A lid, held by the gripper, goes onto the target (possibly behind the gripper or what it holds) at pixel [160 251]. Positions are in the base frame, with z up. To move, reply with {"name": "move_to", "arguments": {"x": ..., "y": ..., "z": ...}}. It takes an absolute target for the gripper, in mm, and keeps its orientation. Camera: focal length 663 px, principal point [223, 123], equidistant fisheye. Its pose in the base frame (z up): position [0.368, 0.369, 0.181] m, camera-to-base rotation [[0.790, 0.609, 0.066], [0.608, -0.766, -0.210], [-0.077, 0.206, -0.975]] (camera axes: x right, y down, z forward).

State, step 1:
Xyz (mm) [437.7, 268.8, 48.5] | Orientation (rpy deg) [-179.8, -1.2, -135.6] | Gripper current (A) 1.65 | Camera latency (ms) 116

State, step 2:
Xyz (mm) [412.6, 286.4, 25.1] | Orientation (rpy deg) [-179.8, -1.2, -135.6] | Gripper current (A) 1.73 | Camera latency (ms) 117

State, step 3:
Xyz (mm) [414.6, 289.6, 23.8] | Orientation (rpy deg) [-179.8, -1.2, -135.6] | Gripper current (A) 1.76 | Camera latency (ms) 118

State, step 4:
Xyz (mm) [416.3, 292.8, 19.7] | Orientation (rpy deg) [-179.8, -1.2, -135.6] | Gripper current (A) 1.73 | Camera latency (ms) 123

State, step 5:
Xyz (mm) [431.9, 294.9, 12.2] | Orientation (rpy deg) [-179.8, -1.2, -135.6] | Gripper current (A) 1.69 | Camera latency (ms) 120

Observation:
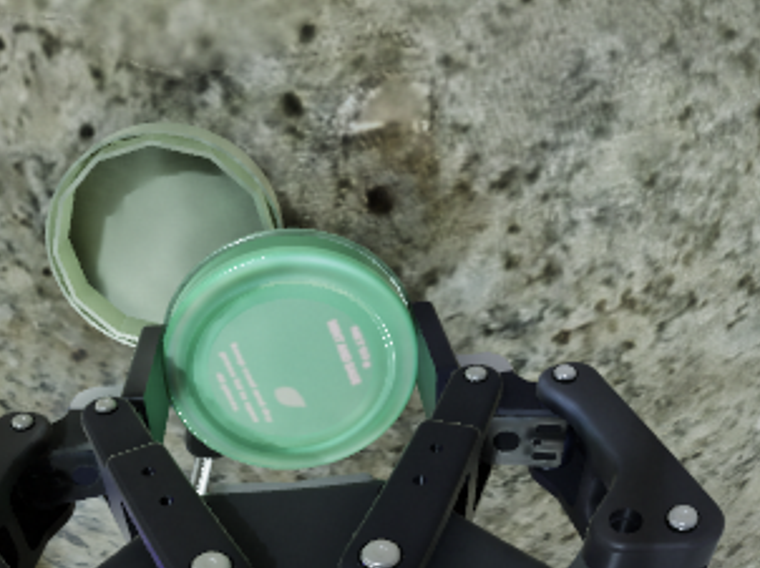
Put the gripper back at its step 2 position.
{"name": "move_to", "arguments": {"x": 412.6, "y": 286.4, "z": 25.1}}

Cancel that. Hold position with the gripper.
{"name": "move_to", "arguments": {"x": 431.9, "y": 294.9, "z": 12.2}}
